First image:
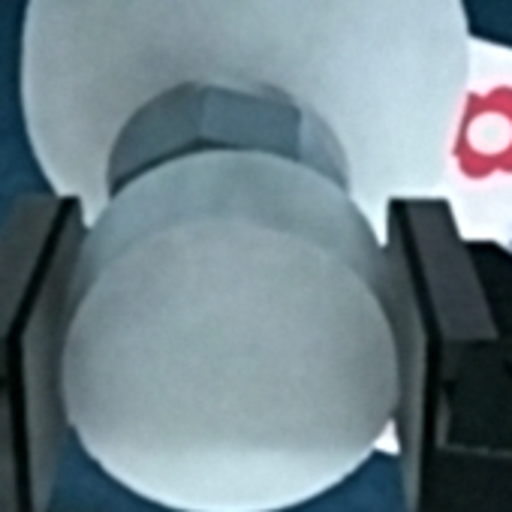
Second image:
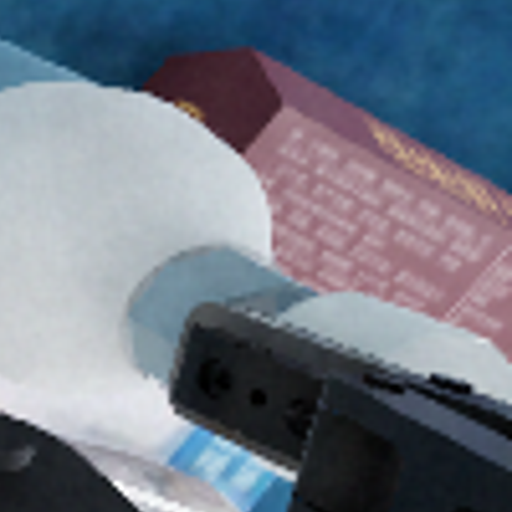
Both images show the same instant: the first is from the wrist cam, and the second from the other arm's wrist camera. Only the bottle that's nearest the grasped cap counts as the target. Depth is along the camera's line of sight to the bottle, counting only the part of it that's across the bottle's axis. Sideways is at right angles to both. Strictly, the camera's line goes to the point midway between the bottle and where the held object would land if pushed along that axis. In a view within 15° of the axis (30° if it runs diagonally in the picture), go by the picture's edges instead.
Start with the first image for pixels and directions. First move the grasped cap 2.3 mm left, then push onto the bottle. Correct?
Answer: Not yet. Tilt the grasped cap's tail end 2.8 deg left and 7.3 deg away from the camera, pivoting on its leading end. Then make that move, and push it straight on.
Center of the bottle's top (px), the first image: (219, 247)
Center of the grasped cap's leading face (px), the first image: (232, 296)
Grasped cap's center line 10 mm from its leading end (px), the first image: (231, 340)
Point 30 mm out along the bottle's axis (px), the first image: (194, 410)
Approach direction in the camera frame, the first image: [0.02, -0.47, 0.88]
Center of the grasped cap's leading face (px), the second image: (327, 387)
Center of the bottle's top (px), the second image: (265, 356)
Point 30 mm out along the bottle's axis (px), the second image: (417, 449)
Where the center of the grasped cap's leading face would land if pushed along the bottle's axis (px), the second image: (278, 357)
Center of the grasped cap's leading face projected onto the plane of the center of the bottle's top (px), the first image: (238, 246)
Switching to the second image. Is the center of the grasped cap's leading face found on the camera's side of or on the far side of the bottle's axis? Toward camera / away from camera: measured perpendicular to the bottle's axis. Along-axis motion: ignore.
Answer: Far side
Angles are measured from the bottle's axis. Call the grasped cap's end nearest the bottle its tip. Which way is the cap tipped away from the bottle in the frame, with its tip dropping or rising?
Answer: dropping
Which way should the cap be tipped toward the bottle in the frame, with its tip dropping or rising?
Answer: rising
